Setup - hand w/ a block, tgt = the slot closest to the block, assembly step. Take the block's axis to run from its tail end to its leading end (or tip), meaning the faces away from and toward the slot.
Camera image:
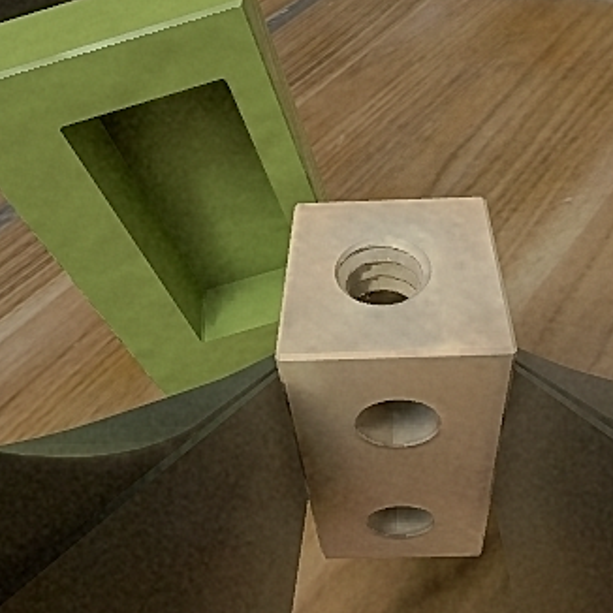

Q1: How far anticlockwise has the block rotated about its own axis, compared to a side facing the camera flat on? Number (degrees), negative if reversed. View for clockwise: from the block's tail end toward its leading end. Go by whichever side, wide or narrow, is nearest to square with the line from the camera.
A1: 0

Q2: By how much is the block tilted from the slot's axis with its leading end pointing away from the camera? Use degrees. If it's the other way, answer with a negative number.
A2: -2

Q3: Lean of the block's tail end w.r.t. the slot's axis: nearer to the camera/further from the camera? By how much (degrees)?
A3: further, 2 degrees

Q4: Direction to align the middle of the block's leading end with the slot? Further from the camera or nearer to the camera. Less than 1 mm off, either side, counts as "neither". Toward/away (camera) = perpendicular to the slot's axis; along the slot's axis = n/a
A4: nearer

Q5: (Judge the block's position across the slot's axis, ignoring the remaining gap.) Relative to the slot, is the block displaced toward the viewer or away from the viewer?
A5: Away from the viewer

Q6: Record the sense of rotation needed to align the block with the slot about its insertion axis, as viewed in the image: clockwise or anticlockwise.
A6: anticlockwise

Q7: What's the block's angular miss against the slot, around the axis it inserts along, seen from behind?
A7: 11 degrees clockwise

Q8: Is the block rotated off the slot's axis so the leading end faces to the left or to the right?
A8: right

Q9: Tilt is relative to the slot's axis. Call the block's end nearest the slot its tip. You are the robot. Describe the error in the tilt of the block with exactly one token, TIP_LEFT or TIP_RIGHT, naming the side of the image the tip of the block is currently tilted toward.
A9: TIP_RIGHT
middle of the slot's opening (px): [211, 231]
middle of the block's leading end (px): [393, 326]
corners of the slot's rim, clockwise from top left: [58, 127], [225, 77], [324, 307], [201, 342]
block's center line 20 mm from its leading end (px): [397, 420]
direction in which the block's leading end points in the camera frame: [-0.01, -0.68, 0.73]
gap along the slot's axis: 28.8 mm
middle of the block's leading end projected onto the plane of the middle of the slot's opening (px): [369, 228]
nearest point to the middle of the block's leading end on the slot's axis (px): [208, 335]
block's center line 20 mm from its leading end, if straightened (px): [416, 417]
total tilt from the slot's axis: 9 degrees
